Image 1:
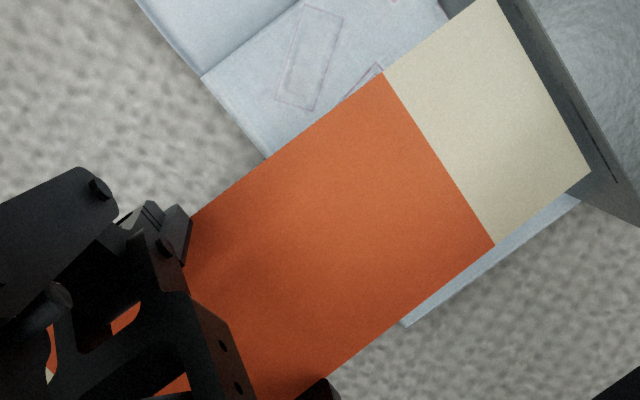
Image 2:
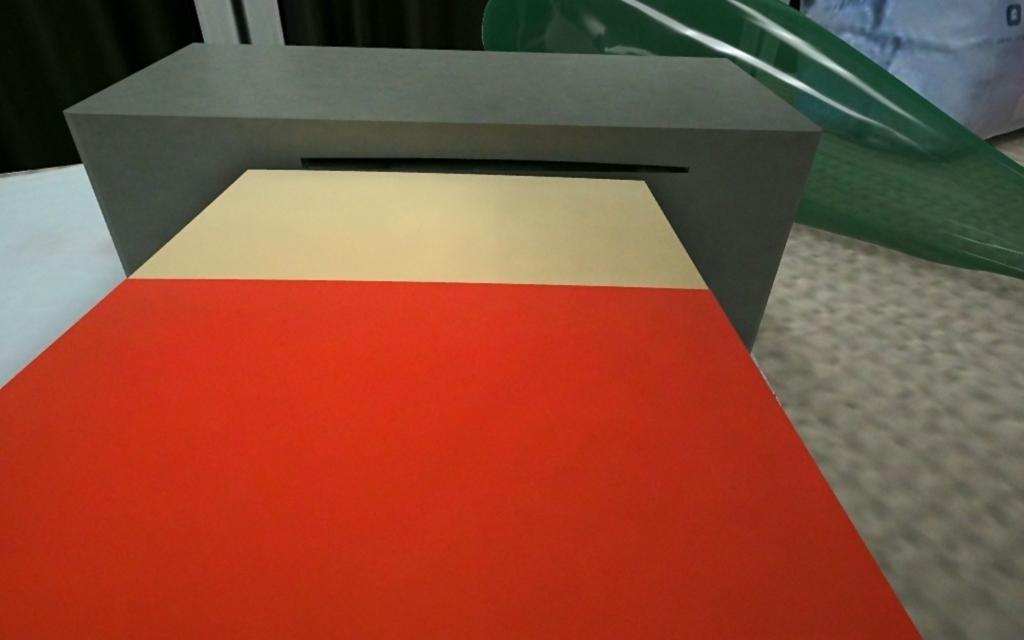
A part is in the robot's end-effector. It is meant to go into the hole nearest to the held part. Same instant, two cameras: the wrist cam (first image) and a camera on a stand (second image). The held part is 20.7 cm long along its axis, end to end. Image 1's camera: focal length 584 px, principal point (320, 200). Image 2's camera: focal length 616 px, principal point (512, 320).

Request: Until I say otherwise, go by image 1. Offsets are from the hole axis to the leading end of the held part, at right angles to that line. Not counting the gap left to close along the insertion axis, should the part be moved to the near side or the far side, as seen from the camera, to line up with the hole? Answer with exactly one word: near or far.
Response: far
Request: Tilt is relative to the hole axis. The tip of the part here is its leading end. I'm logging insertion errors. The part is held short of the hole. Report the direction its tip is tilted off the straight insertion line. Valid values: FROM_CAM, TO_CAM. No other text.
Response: FROM_CAM
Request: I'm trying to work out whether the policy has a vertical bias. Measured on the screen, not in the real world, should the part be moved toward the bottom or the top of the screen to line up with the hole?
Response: Bottom
